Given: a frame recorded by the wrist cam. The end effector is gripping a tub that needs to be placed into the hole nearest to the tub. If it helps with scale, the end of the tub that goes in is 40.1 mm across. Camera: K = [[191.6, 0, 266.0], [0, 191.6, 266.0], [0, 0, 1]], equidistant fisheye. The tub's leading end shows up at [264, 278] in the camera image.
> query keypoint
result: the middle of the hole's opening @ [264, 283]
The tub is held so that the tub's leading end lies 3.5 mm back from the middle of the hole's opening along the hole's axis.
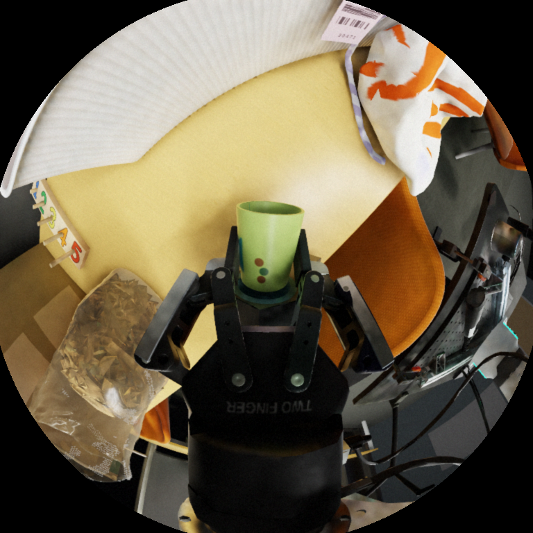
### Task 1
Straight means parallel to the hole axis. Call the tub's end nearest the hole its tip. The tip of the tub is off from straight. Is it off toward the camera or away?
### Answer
away
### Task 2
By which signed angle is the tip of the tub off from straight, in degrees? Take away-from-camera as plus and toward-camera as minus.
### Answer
+3°
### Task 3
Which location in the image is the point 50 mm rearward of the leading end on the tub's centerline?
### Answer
[269, 214]
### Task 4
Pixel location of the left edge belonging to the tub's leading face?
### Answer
[241, 276]
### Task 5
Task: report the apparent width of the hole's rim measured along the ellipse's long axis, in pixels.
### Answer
53 px
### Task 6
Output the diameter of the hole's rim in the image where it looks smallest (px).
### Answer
28 px
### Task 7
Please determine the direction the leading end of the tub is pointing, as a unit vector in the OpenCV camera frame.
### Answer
[-0.07, 0.87, 0.48]
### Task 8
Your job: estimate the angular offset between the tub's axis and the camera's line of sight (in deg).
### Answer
57 deg
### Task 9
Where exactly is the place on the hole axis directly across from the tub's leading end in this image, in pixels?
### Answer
[264, 279]
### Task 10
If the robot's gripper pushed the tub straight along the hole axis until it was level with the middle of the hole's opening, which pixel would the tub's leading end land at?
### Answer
[264, 282]
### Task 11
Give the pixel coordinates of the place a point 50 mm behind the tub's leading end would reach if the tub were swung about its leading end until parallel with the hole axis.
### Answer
[269, 213]
